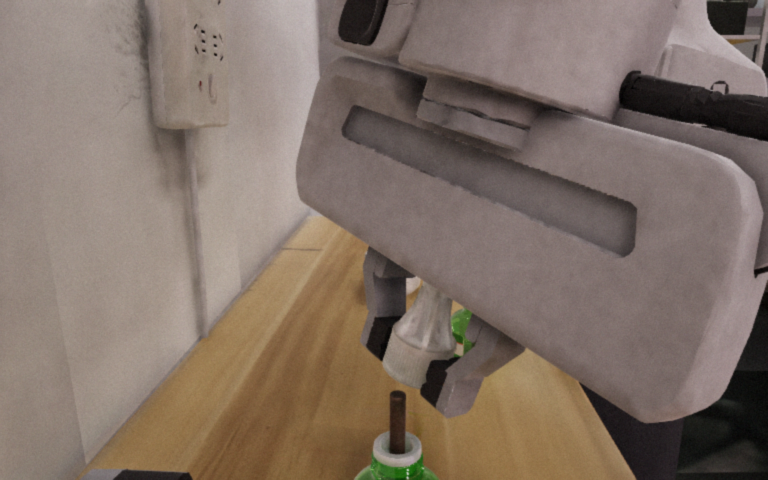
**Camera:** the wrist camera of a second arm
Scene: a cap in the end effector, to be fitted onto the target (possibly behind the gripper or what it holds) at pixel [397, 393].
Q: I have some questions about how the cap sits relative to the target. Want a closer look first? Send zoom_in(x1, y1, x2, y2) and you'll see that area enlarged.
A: zoom_in(340, 250, 490, 400)
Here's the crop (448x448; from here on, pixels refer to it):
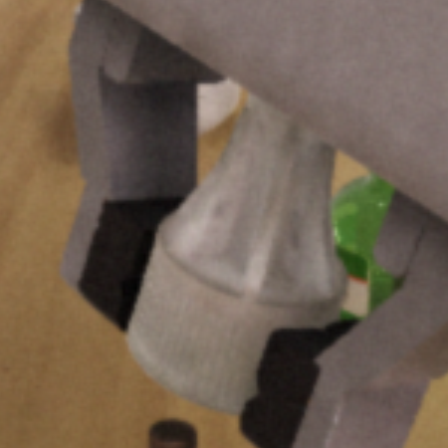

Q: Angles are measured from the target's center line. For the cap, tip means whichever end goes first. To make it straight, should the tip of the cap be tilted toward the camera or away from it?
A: The tip should be tilted 3° toward the camera.

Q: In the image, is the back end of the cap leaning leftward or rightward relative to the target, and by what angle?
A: Rightward, 13°

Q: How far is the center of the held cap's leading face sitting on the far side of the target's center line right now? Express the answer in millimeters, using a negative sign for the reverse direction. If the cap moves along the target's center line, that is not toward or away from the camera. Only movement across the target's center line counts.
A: 4.6

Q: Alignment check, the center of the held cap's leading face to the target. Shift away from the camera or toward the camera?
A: Toward
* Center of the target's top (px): [172, 429]
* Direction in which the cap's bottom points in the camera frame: [-0.23, 0.93, 0.30]
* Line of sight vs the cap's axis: 60°
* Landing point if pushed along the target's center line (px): [223, 414]
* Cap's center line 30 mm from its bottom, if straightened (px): [227, 161]
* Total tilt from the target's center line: 14°
